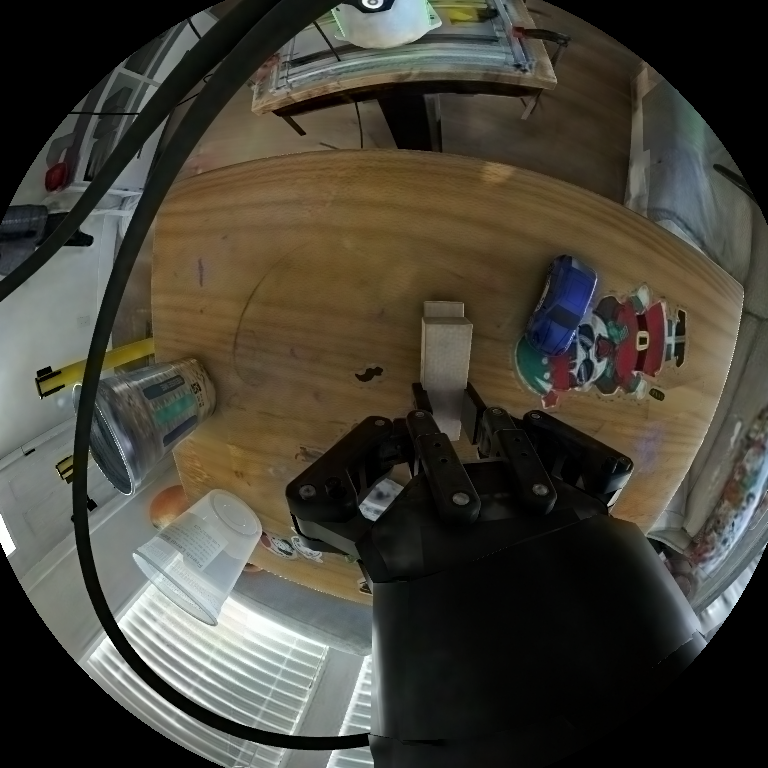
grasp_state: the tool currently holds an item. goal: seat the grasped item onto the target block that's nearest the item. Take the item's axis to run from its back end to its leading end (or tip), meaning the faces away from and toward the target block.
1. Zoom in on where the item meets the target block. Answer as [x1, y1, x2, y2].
[340, 240, 590, 490]
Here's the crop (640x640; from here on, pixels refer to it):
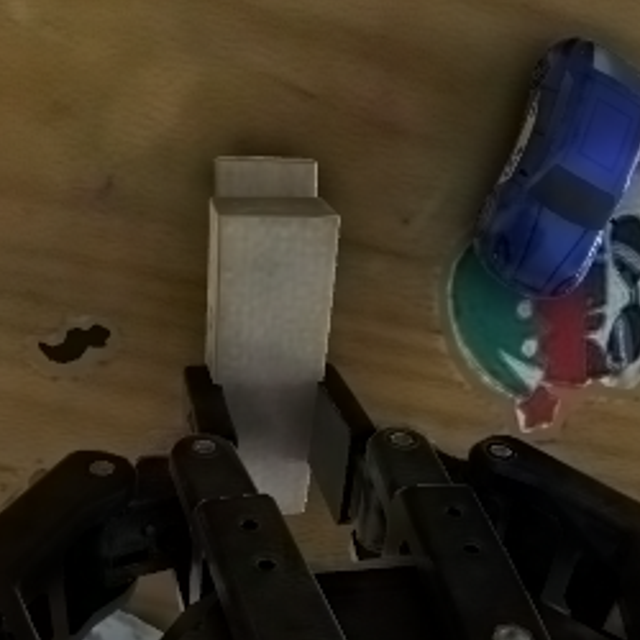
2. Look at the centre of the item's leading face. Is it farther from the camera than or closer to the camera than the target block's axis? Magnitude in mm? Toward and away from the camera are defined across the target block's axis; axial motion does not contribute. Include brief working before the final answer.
Leading end at (257, 352), target block at (262, 312)
Gap along the axis ≈ 12.9 mm
Pushed straight on, it lands at (257, 336)
Its miss has a component of 24.4 px farther from the camera
Scale that way ≈ 3.86 px/mm
Offset = 24.4 / 3.86 = 6.3 mm
=> Farther, 6.3 mm
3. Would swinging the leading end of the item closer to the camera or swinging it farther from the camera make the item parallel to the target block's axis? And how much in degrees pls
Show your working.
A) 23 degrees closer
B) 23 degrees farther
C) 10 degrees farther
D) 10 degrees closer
Leading end at (257, 352)
10 mm back along its center line: (265, 373)
If it were straight, that would be at (256, 366)
The difference has a component of 7.3 px farther from the camera
At about 4.27 px/mm, that's 7.3 / 4.27 = 1.7 mm
Its back end leans asin(1.7 / 10) = 10° that way, so its leading end points closer to the camera
=> C
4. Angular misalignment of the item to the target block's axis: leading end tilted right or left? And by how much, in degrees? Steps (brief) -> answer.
Leading end at (257, 352)
10 mm back along its center line: (265, 373)
If it were straight, that would be at (256, 366)
The difference has a component of 8.9 px right
At about 4.48 px/mm, that's 8.9 / 4.48 = 2.0 mm
Its back end leans asin(2.0 / 10) = 12° that way, so its leading end points left
=> Left, 12 degrees
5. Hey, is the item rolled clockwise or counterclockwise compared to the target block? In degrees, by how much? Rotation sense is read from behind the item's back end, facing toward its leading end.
0 degrees
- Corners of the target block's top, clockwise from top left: (212, 157), (318, 160), (302, 454), (207, 449)
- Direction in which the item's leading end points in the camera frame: [-0.01, -0.48, 0.88]
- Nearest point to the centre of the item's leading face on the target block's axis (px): (262, 326)
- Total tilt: 15 degrees
